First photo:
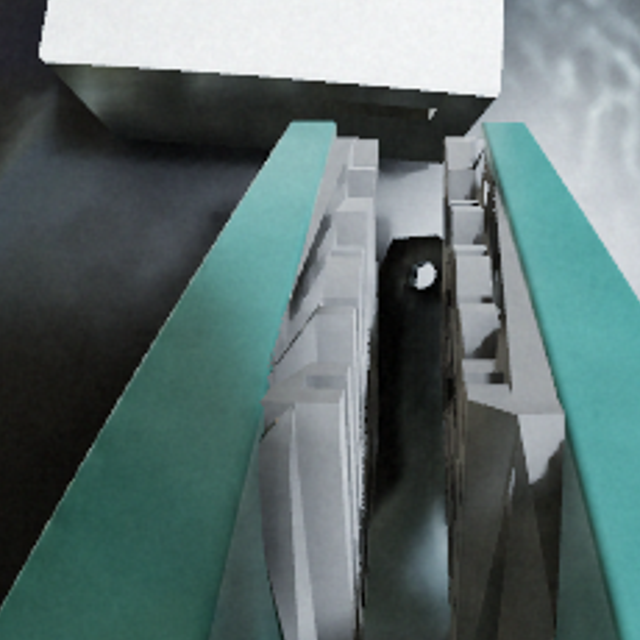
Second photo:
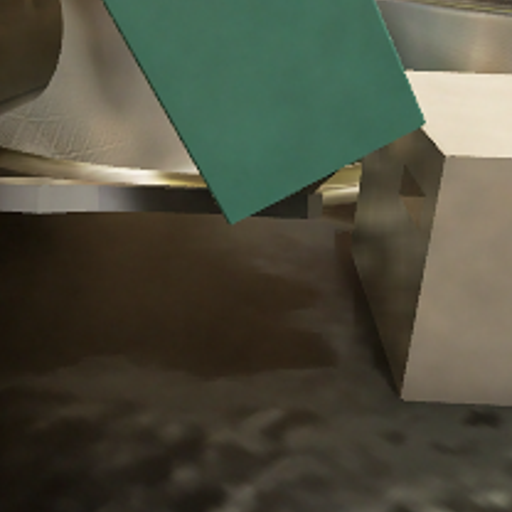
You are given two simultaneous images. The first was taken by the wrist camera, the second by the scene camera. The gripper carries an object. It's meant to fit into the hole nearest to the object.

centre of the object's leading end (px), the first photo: x=426, y=235
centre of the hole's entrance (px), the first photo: x=378, y=110
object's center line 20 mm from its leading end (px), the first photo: x=413, y=432
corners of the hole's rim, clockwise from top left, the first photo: x=323, y=99, x=436, y=109, x=429, y=121, x=322, y=111
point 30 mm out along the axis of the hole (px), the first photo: x=357, y=401
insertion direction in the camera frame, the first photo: [0.07, -0.99, 0.13]
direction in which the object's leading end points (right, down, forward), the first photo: [0.07, -0.99, 0.13]
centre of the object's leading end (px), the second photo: x=320, y=204
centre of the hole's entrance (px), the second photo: x=411, y=195
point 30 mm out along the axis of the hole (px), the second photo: x=186, y=185
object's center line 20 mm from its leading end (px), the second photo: x=161, y=198
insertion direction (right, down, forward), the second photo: [1.00, 0.04, -0.02]
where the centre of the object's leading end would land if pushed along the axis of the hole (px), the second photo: x=422, y=208
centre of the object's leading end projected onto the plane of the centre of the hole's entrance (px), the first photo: x=434, y=114

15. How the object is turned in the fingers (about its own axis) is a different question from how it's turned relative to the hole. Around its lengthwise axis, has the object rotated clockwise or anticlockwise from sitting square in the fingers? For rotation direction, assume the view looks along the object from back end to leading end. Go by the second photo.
anticlockwise

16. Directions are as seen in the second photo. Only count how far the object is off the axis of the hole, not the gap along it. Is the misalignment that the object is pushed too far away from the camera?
No

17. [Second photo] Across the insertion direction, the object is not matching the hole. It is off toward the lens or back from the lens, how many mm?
Toward the lens, 5.6 mm.

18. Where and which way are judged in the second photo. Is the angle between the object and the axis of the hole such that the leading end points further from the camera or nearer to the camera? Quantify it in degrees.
0°

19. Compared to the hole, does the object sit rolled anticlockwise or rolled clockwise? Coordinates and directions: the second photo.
anticlockwise

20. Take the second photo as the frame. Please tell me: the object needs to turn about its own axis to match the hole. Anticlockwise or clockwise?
clockwise

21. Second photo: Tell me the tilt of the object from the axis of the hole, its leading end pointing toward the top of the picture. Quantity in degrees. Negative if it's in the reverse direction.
0
